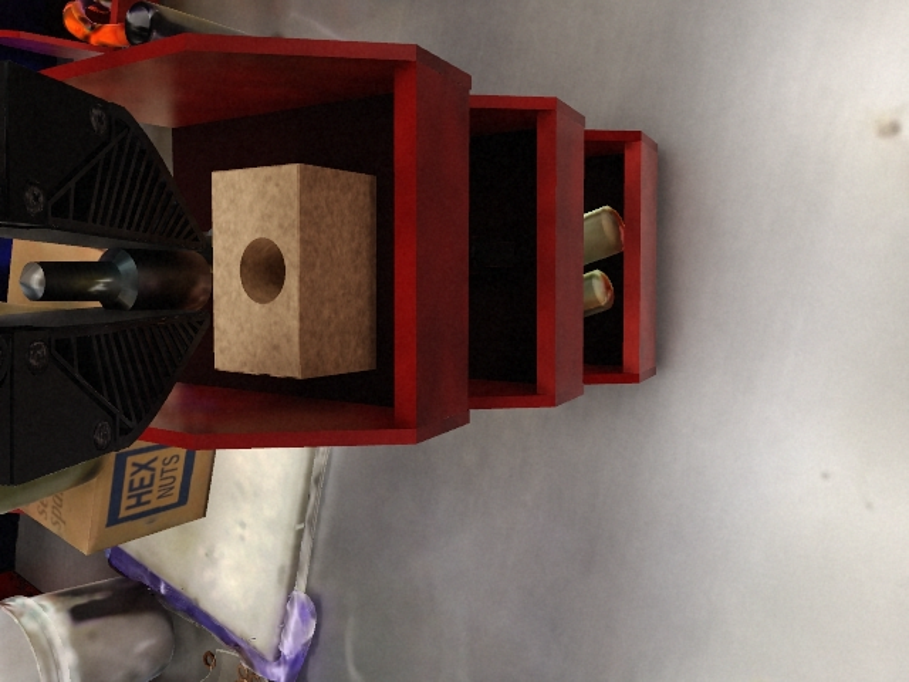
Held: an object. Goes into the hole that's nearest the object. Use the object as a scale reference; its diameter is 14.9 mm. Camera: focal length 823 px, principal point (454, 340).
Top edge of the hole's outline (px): (261, 237)
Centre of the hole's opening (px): (262, 270)
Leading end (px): (190, 281)

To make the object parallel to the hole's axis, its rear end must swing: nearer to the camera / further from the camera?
Further
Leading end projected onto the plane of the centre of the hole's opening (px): (273, 281)

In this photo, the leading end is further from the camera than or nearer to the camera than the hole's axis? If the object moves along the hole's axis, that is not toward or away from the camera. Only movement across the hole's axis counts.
Nearer
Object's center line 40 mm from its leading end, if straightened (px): (29, 281)
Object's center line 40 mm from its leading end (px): (40, 281)
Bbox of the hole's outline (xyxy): [239, 237, 285, 304]
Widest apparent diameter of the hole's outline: 67 px
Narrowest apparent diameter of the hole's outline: 46 px

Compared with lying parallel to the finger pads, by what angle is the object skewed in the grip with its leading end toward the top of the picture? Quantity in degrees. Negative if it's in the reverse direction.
0.9
